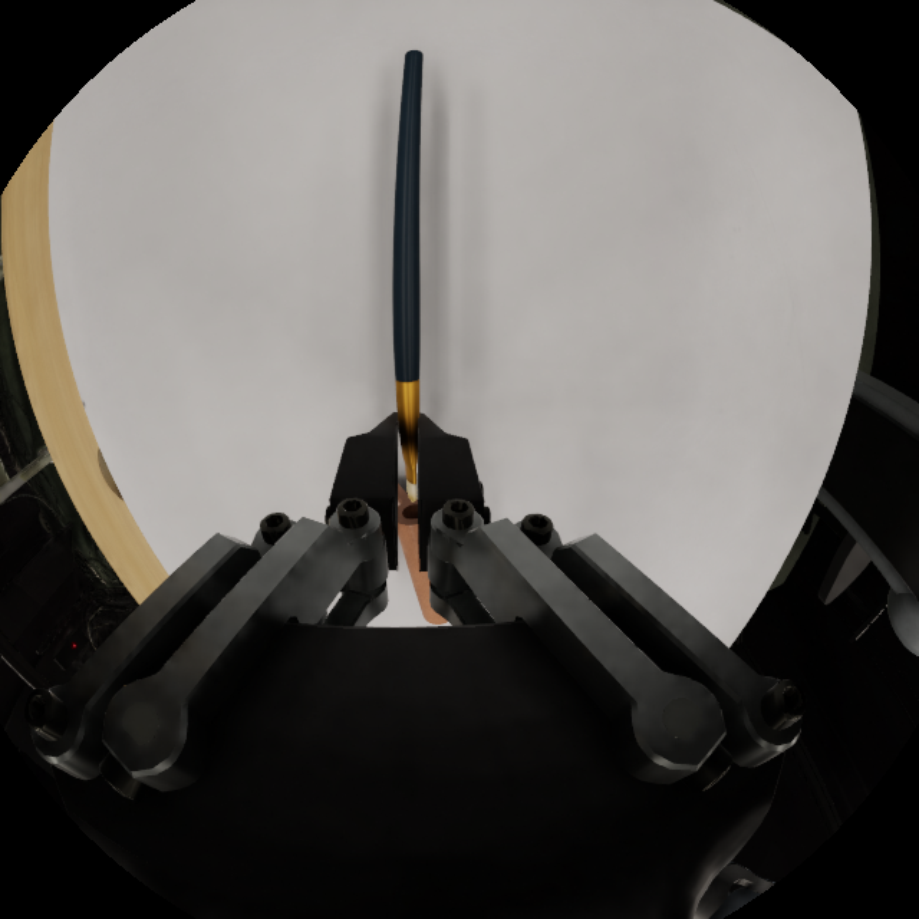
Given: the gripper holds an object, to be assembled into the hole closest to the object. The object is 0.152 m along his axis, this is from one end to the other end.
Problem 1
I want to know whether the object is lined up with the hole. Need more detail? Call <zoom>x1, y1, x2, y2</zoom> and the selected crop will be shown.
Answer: <zoom>320, 410, 470, 560</zoom>
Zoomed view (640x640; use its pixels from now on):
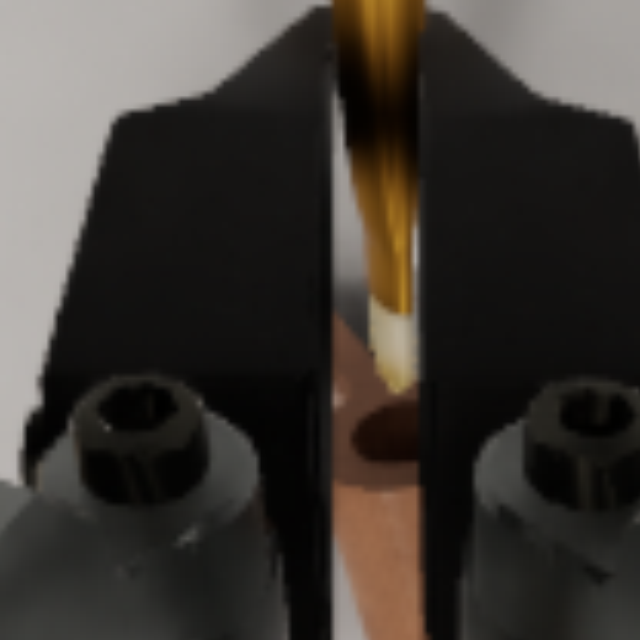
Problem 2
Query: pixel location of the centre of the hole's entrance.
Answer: [401, 431]
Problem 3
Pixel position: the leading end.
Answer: [395, 390]
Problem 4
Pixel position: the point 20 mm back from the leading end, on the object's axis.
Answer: [384, 171]
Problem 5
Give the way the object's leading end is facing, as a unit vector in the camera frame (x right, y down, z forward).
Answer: [-0.02, 0.89, 0.46]
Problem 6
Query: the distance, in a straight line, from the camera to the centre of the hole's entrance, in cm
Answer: 13.0 cm
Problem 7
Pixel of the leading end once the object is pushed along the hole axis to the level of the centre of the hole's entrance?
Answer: [401, 419]
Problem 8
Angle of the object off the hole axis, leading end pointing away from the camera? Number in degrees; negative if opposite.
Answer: 0
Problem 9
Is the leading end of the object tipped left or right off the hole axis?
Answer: left
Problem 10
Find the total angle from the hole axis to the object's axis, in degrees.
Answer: 8°
